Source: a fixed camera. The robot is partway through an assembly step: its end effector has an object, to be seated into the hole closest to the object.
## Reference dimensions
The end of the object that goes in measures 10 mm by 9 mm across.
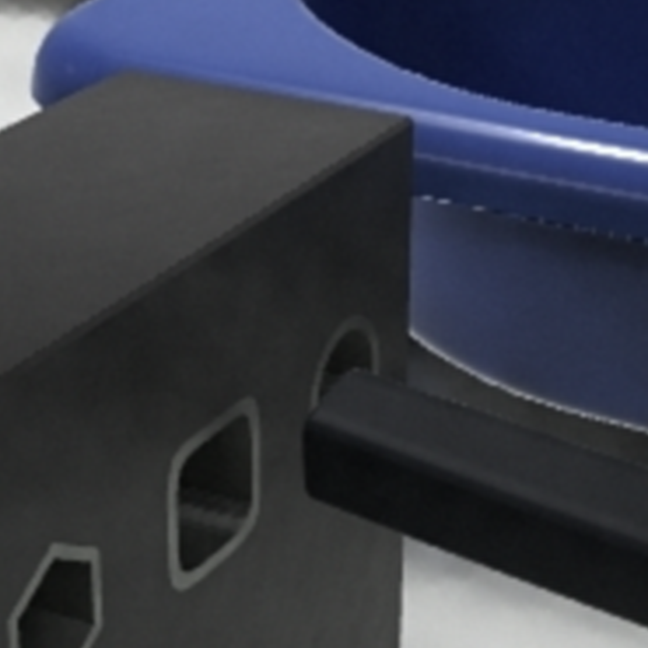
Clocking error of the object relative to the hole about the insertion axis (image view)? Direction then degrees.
CCW 9 deg

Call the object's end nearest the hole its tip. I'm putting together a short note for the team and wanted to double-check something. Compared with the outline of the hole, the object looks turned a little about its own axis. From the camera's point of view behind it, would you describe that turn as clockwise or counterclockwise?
Counterclockwise

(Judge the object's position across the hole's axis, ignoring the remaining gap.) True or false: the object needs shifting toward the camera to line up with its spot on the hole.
True

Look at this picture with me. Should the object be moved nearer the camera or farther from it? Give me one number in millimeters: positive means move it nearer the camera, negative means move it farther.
+1 mm

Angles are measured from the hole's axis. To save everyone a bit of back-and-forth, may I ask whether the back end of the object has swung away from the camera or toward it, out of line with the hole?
Away

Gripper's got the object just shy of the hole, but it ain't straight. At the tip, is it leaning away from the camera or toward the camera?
Toward

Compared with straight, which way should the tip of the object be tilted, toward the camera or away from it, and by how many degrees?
Away from the camera, 3°

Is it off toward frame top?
Yes

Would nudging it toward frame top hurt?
Yes

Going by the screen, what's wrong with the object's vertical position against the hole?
It's high

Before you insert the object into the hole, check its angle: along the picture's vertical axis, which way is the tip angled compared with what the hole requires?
Up

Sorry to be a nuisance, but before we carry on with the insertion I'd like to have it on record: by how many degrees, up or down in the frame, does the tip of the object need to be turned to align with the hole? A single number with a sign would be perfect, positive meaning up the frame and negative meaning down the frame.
-4°

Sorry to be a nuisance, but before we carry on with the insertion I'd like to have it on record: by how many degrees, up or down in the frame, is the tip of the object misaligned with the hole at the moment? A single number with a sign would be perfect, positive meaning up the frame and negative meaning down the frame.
+4°
